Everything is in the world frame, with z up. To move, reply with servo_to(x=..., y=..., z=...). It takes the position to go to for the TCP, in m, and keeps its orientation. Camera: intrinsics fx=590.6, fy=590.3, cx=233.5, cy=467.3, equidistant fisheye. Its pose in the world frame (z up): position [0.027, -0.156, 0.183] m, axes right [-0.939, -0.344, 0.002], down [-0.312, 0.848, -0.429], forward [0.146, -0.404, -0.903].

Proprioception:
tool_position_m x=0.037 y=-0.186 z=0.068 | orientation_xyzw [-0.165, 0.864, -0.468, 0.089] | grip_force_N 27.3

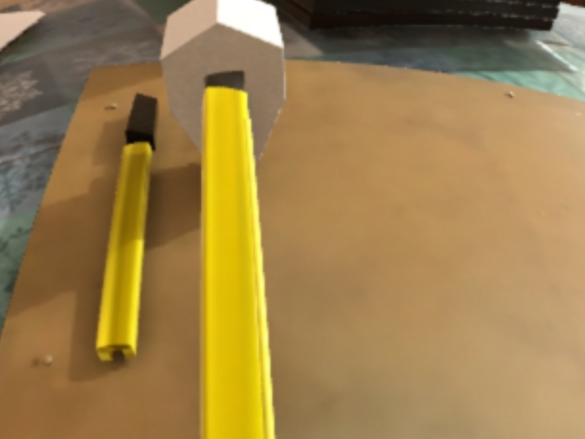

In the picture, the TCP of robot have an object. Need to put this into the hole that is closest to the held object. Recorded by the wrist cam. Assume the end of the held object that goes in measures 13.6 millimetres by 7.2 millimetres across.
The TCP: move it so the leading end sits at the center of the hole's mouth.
servo_to(x=0.047, y=-0.211, z=0.060)
